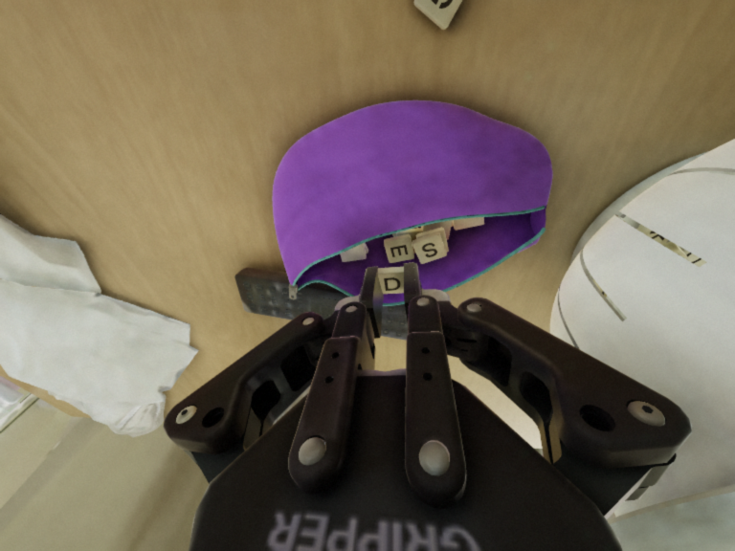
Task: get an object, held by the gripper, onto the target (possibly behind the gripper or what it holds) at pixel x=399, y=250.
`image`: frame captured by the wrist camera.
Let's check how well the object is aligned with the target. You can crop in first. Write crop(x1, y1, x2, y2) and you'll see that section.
crop(350, 220, 450, 320)
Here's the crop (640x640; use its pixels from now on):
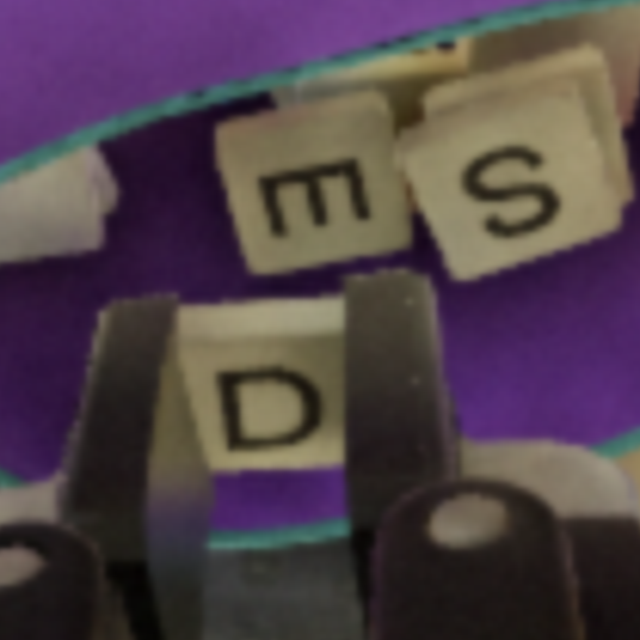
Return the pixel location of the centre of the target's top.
(315,197)
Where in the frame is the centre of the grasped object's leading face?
(272,369)
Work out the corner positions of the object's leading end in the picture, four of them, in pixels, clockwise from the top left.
(158,304), (373,290), (377,429), (181,439)
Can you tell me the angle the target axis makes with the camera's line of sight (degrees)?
32 degrees
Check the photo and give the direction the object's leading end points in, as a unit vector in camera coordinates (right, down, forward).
[0.05, -0.73, 0.68]
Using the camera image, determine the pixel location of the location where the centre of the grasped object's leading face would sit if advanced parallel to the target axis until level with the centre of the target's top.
(271,176)
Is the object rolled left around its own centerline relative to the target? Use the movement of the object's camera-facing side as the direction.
no
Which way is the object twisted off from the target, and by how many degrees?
Clockwise, 8°
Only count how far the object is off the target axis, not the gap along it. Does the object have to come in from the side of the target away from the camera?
No
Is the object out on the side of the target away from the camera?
No
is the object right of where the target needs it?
no
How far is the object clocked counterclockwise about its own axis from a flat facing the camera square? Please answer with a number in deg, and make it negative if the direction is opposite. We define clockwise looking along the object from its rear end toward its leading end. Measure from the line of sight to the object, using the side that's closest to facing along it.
3
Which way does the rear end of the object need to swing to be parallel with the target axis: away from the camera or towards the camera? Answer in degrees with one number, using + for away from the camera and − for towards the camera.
-9
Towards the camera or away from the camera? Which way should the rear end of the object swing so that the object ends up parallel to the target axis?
towards
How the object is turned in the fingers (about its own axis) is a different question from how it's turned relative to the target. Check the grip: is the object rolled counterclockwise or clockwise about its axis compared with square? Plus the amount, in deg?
clockwise, 4 degrees
